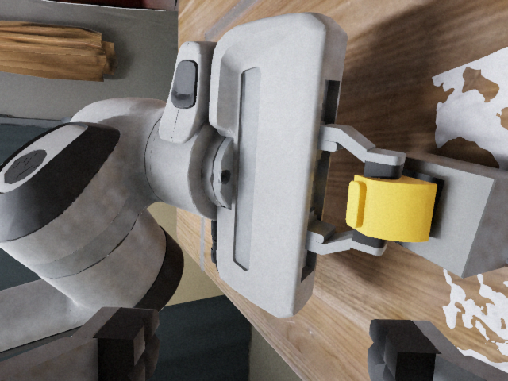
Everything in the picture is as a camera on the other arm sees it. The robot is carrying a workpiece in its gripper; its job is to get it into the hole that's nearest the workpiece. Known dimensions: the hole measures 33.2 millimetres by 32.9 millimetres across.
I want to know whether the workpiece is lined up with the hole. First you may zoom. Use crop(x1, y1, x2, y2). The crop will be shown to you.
crop(348, 130, 508, 290)
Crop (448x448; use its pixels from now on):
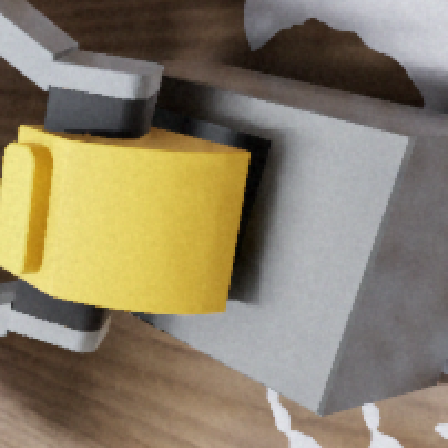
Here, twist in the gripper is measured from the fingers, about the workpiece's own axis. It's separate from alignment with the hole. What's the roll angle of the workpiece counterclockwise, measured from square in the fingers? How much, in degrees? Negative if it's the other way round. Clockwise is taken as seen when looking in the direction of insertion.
6
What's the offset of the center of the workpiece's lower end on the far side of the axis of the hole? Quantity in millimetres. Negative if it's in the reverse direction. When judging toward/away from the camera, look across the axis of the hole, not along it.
-3
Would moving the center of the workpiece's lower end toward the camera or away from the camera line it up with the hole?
away
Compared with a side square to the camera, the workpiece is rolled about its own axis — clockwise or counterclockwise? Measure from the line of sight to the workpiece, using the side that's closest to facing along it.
clockwise
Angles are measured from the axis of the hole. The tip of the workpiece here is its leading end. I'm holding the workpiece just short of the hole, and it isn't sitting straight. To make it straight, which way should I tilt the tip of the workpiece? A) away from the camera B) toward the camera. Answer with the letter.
A
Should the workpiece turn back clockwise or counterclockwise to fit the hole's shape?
clockwise
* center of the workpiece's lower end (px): (177, 211)
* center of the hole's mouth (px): (175, 195)
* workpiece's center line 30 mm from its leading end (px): (51, 218)
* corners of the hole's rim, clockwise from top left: (130, 99), (272, 140), (225, 300), (95, 239)
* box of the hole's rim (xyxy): [95, 99, 272, 300]
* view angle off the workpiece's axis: 48°
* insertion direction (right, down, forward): [0.89, -0.03, 0.46]
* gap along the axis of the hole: 4 mm
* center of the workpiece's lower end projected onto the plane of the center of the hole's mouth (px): (190, 210)
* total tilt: 12°
